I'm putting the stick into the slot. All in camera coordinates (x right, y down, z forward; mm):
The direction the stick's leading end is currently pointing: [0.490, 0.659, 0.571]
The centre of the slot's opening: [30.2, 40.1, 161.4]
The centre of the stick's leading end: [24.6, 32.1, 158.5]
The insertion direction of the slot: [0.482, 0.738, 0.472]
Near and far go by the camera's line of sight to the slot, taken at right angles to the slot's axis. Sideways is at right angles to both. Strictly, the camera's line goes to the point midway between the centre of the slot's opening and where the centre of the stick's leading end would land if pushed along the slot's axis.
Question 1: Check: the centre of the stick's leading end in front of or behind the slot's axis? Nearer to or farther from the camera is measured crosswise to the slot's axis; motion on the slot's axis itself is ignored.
behind
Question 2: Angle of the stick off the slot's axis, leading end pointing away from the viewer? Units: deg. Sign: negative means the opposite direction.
7
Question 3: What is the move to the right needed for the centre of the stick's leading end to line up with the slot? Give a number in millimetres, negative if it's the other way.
0.3
